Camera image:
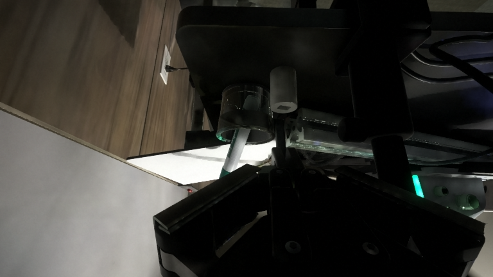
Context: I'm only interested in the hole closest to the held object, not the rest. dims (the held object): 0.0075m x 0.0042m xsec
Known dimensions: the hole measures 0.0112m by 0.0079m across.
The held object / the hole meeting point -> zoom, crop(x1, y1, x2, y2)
crop(240, 70, 340, 170)
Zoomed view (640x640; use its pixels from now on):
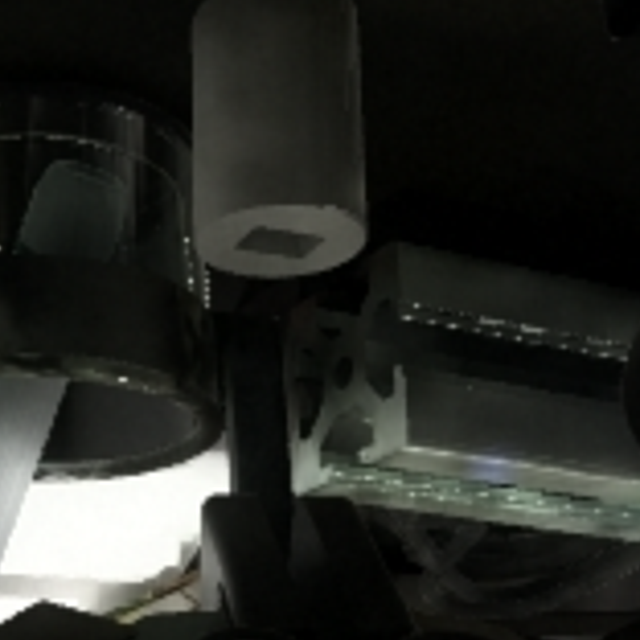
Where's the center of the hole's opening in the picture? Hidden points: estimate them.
(279, 243)
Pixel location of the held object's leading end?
(250, 322)
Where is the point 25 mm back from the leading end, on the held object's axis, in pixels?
(259, 479)
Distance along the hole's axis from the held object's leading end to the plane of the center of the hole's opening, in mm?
13.7 mm
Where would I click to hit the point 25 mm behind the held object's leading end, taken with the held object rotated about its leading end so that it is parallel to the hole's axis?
(253, 495)
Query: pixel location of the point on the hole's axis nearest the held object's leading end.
(281, 331)
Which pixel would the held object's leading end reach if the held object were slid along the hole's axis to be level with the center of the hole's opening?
(248, 232)
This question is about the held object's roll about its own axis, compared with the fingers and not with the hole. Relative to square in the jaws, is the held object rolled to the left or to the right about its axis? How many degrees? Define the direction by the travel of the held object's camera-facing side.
Hard to tell from this view: probably between 15° left and 20° right. I'd look again from closer, or from another side.
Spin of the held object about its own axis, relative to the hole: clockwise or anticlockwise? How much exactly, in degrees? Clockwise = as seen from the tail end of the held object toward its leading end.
Can't tell exactly from this view: somewhere between 3° anticlockwise and 38° anticlockwise. I'd look again from closer, or from another side.
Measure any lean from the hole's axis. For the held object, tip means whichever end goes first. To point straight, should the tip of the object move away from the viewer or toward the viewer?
toward
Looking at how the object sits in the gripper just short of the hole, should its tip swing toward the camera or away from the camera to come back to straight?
Its tip should swing 13° toward the camera.
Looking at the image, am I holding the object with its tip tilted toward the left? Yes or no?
Yes
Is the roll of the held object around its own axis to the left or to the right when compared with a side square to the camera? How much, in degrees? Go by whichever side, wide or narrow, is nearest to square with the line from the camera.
Hard to tell from this view: probably between 9° right and 44° right. I'd look again from closer, or from another side.
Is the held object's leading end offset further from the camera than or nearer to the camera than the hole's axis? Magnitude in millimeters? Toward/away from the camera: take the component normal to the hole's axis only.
nearer, 3.9 mm
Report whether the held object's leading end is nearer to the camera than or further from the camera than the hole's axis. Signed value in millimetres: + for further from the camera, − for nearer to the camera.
-3.9
